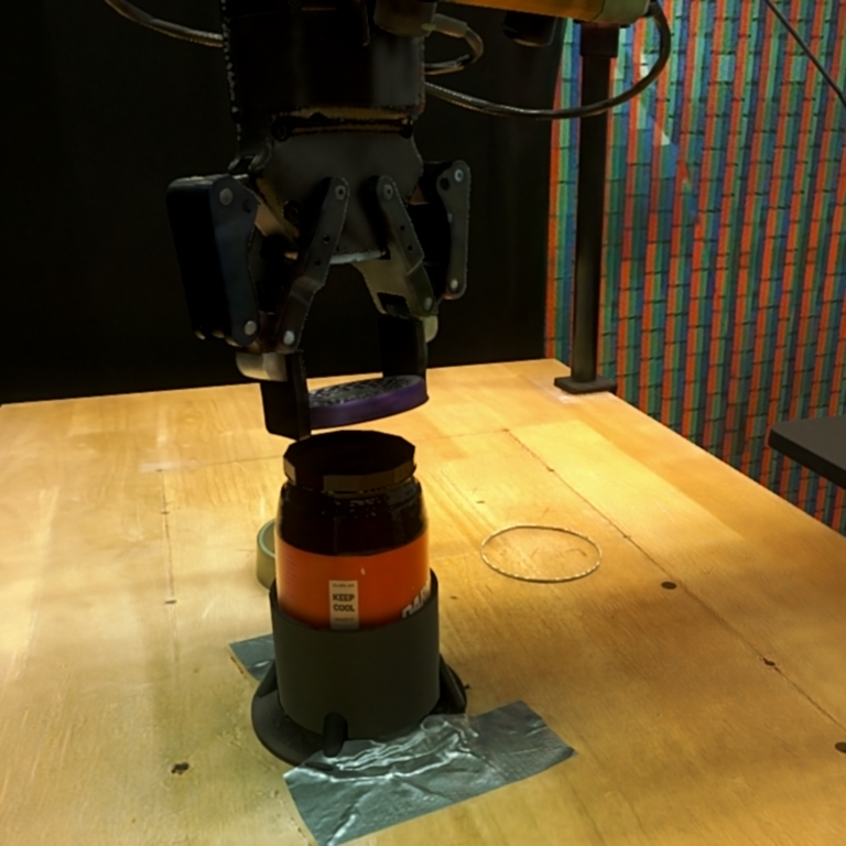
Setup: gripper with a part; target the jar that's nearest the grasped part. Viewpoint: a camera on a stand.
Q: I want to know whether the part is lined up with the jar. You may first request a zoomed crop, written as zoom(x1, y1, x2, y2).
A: zoom(270, 330, 510, 570)
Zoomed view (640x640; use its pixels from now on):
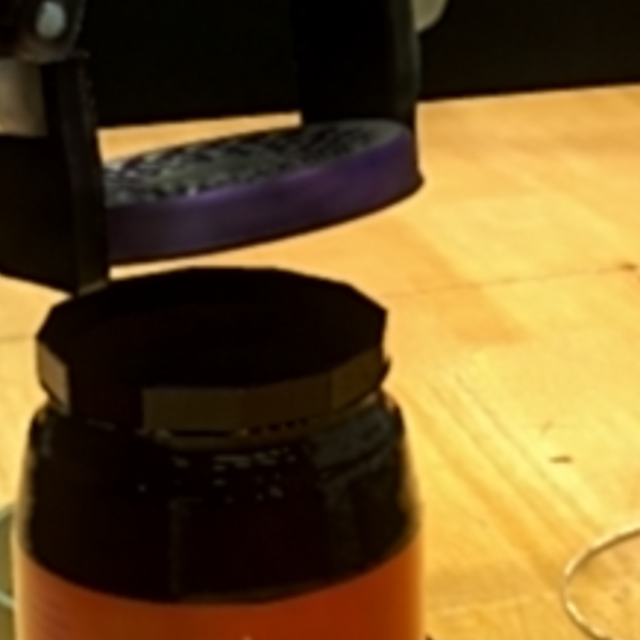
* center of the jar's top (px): [213, 322]
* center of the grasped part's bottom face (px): [222, 218]
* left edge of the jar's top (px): [34, 329]
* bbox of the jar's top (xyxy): [34, 264, 388, 389]
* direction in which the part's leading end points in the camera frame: [0.17, 0.97, 0.18]
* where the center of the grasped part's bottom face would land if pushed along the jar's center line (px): [226, 347]

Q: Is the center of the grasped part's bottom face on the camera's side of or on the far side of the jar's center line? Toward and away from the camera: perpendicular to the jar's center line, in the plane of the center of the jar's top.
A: camera's side

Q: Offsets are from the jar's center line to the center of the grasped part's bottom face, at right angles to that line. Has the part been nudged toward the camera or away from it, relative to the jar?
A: Toward it

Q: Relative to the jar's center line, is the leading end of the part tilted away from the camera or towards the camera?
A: towards

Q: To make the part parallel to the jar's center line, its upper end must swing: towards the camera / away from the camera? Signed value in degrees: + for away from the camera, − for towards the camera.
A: -9

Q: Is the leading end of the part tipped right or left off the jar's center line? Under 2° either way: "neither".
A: right
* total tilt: 13°
